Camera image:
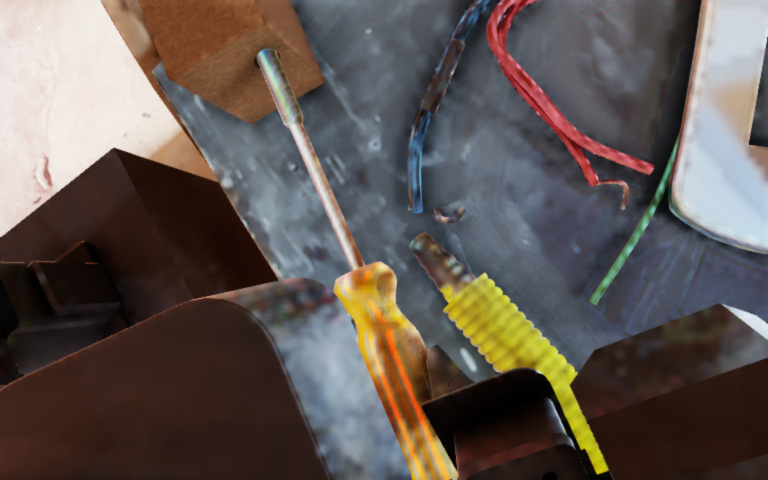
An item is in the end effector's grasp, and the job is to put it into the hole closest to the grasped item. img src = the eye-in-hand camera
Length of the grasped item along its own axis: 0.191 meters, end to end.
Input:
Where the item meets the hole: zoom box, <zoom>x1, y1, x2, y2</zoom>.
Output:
<zoom>210, 20, 320, 130</zoom>
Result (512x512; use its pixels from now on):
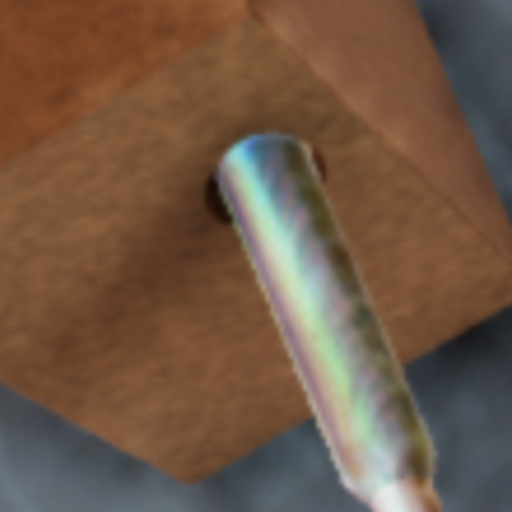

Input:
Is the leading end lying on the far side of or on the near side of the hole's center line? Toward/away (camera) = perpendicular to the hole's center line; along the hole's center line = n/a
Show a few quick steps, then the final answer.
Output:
Leading end at x=260, y=161, hole at x=266, y=184
Gap along the axis ≈ 1.9 mm
Pushed straight in, it lands at x=253, y=142
Its miss has a component of 44.0 px to the near side
Scale that way ≈ 6.42 px/mm
Offset = 44.0 / 6.42 = 6.9 mm
Answer: near side

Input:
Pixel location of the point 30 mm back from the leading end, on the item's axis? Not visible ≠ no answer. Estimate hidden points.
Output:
x=382, y=452

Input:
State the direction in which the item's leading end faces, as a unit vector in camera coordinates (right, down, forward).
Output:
[-0.39, -0.91, 0.15]

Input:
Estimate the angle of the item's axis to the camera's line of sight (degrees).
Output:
58 degrees

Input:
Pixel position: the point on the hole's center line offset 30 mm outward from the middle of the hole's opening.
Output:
x=382, y=465

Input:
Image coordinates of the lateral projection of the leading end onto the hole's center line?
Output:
x=273, y=202
